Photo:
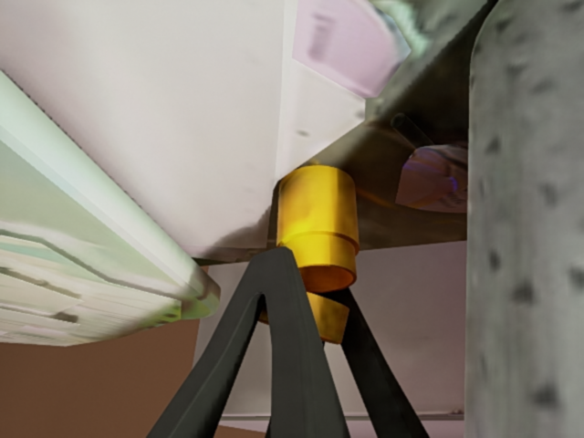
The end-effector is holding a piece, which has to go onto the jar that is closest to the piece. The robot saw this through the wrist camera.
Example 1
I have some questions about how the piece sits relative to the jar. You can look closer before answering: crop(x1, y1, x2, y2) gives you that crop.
crop(210, 210, 380, 380)
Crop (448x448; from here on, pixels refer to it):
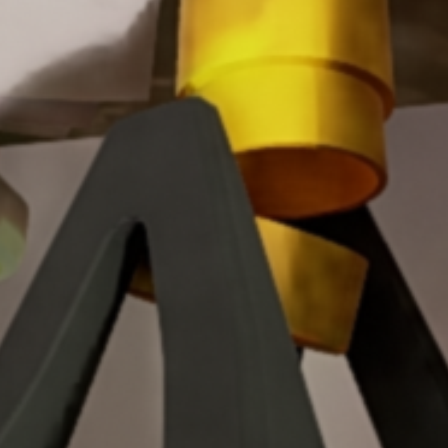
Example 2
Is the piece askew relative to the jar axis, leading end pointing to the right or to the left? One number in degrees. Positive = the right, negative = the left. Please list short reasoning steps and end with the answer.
Leading end at (254, 232)
10 mm back along its center line: (231, 313)
If it were straight, that would be at (253, 314)
The difference has a component of 22.4 px to the left
At about 8.45 px/mm, that's 22.4 / 8.45 = 2.7 mm
Its tail end leans asin(2.7 / 10) = 16° that way, so its leading end points to the right
So: 16
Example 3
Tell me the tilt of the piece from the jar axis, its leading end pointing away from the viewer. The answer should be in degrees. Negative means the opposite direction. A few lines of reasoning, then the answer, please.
If it were straight, the piece would be seen about 71° from end-on
It's seen about 83° from end-on
Its tail end leans 83 - 71 = 12° away from the viewer, so its leading end points toward the viewer
So: -12
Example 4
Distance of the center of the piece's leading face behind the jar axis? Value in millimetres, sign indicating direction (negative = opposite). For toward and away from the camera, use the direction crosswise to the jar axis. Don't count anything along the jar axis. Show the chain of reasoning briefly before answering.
Leading end at (254, 232), jar at (285, 183)
Gap along the axis ≈ 4.8 mm
Pushed straight on, it lands at (254, 194)
Its miss has a component of 11.4 px away from the viewer
Scale that way ≈ 3.02 px/mm
Offset = 11.4 / 3.02 = 3.8 mm
So: 3.8
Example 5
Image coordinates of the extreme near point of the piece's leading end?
(245, 213)
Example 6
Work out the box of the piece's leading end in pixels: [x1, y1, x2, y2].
[142, 195, 368, 266]
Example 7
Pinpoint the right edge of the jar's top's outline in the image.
(388, 183)
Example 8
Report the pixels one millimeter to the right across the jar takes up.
8.3
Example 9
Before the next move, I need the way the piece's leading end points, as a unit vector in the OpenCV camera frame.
[0.27, -0.92, 0.29]
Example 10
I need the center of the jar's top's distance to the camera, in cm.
12.9 cm
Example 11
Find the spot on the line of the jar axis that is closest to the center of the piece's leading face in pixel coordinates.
(286, 221)
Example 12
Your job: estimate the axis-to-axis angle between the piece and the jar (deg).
19
